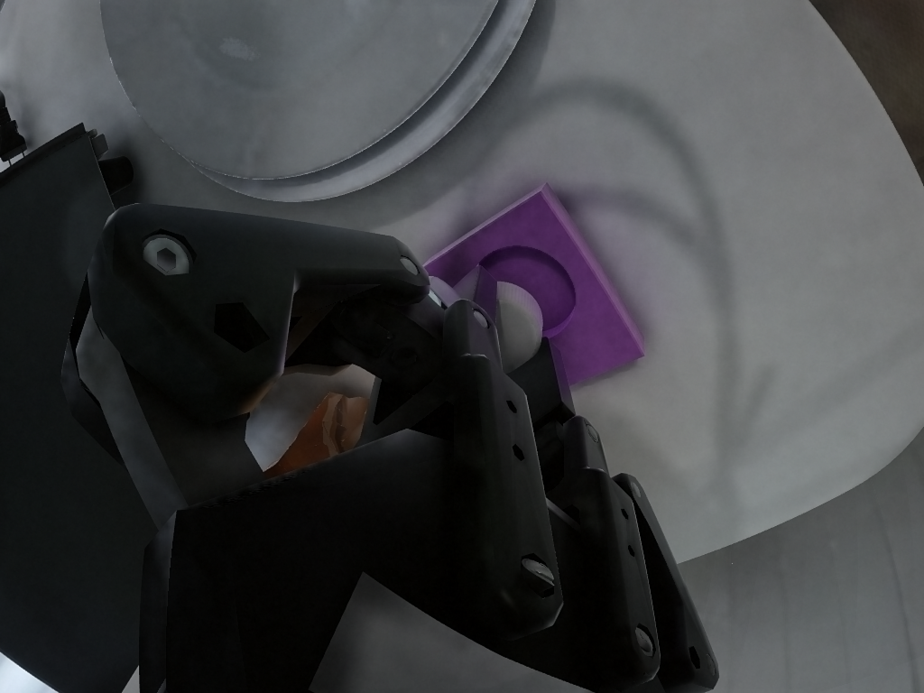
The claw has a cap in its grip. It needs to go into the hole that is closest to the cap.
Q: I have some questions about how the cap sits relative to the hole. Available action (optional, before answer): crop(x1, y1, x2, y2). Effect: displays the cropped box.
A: crop(370, 190, 590, 410)
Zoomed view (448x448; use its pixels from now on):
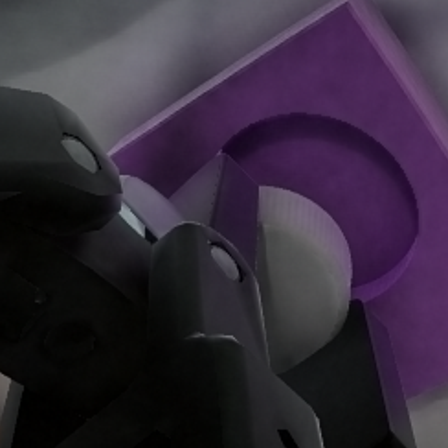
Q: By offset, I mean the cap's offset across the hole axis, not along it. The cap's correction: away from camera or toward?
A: Toward the camera.
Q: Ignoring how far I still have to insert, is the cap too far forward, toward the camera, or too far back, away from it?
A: It's too far back.
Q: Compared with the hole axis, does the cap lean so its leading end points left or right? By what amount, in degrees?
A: 11° left
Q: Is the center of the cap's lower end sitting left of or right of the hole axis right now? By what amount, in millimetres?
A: 3.5 mm left
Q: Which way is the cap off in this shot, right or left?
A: It's off to the left.
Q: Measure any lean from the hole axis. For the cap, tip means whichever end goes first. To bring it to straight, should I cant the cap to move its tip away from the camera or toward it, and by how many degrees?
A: Tip toward the camera, 5°
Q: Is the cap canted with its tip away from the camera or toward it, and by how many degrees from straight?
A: Tip away from the camera, 5°
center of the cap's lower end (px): (258, 268)
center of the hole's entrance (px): (308, 216)
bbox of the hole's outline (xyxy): [203, 113, 418, 310]
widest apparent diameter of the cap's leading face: 185 px
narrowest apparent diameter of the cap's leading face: 158 px
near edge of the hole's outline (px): (352, 125)
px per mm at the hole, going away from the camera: 5.6
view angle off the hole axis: 30°
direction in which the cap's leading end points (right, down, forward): [0.11, -0.56, 0.82]
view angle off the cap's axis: 31°
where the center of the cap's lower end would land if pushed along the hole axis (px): (266, 253)
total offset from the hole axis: 10.1 mm
